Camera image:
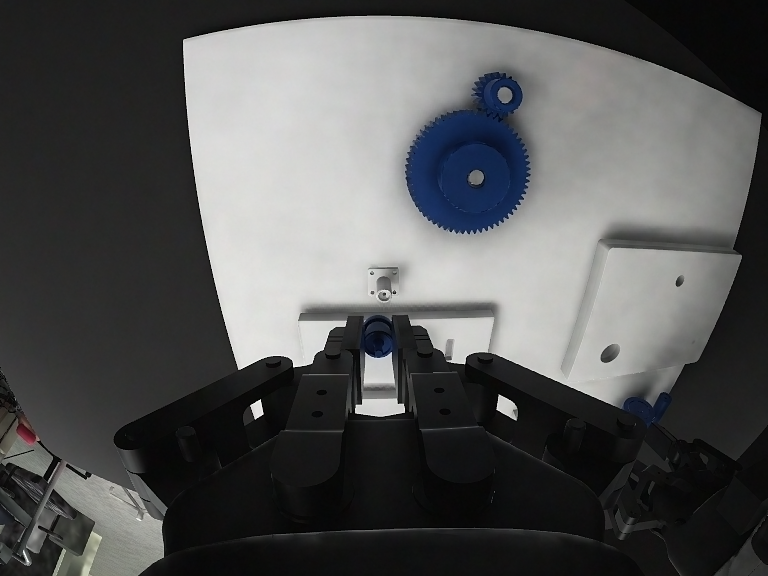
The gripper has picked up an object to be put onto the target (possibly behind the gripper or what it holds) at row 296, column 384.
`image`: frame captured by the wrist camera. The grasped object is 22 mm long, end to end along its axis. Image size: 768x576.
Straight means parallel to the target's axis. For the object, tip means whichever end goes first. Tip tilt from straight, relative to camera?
8.6° away from the camera.
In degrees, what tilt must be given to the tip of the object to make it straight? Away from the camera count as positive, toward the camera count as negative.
-8.6°
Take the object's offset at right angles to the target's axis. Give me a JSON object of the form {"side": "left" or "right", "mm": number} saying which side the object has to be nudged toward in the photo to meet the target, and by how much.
{"side": "right", "mm": 3.8}
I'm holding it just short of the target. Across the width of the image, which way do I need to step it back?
To the right.
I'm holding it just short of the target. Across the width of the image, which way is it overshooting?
To the left.
